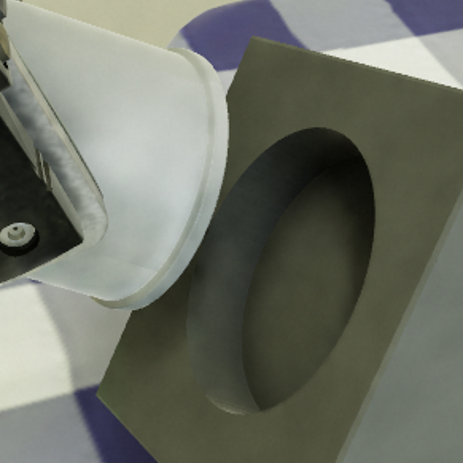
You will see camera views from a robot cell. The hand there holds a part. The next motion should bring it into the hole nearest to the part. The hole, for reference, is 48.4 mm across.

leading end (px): (150, 180)
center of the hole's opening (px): (272, 268)
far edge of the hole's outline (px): (204, 239)
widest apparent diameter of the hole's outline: 301 px
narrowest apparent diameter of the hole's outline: 164 px
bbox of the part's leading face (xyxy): [84, 52, 229, 311]
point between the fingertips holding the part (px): (27, 170)
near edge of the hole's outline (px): (356, 304)
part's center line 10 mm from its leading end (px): (99, 164)
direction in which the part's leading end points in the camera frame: [0.80, 0.20, 0.57]
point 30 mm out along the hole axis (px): (113, 206)
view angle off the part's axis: 61°
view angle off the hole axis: 57°
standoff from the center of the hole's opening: 16.1 mm
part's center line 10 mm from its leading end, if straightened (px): (99, 160)
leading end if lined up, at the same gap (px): (190, 236)
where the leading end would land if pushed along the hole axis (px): (227, 212)
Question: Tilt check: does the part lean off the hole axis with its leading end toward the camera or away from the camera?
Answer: away
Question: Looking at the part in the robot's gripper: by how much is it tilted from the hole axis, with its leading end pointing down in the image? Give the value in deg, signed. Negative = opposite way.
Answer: -4
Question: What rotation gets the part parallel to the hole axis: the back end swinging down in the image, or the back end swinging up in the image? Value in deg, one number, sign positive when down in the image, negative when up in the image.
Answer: -4
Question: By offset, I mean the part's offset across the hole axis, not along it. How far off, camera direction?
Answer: 20.3 mm too far from the camera.
